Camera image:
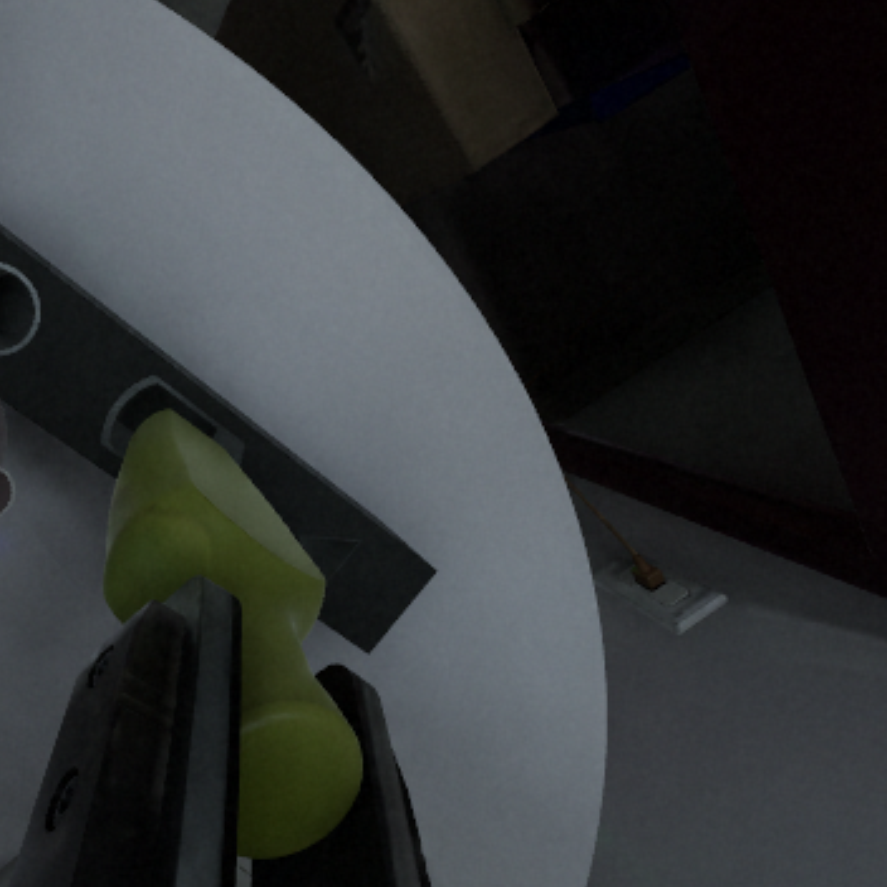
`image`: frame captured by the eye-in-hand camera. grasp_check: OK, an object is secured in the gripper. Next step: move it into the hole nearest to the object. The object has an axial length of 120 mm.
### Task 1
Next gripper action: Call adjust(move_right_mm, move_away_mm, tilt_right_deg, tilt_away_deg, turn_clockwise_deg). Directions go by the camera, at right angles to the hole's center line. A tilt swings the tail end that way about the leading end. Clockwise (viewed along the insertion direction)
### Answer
adjust(0.0, -3.7, 0, -3, 0)

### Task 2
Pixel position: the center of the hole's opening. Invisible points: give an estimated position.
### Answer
(174, 443)

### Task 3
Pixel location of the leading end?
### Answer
(177, 454)

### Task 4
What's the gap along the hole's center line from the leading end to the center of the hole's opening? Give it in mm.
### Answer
Can't tell exactly from this far: about 0 to 11 mm. A closer look would settle it.

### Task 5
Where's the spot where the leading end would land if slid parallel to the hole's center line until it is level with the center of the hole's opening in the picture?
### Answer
(177, 453)

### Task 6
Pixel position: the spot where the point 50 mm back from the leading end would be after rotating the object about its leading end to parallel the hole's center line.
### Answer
(194, 513)

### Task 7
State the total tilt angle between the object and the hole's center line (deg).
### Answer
3°
